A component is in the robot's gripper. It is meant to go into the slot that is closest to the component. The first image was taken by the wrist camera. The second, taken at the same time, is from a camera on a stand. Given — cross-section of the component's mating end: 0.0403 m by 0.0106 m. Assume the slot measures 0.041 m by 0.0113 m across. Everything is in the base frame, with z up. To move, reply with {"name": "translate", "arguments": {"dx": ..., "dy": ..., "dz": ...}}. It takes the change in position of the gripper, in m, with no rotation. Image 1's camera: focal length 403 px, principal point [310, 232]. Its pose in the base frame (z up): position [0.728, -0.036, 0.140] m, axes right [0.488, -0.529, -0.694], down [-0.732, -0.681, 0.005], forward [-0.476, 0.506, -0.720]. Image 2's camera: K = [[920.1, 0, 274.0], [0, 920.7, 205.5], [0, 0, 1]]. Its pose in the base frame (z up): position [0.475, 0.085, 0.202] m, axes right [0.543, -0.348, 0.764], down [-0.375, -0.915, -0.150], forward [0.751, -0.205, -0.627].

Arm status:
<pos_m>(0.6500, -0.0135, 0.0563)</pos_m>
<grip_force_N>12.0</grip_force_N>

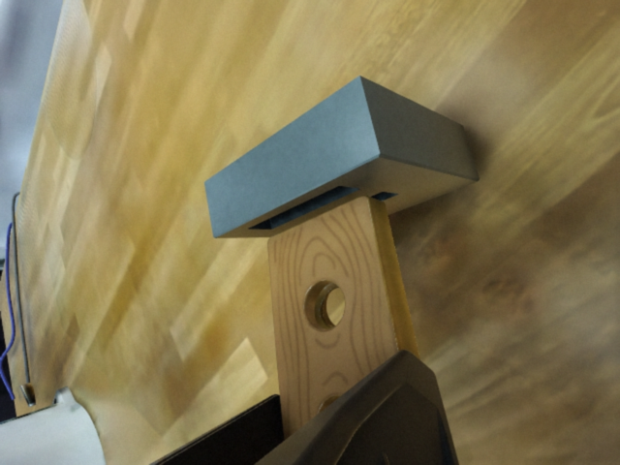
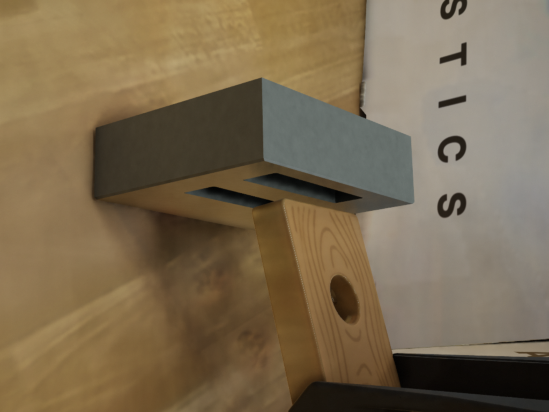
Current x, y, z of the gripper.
(0.6500, -0.0135, 0.0563)
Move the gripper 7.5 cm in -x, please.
{"name": "translate", "arguments": {"dx": -0.0750, "dy": 0.0000, "dz": 0.0000}}
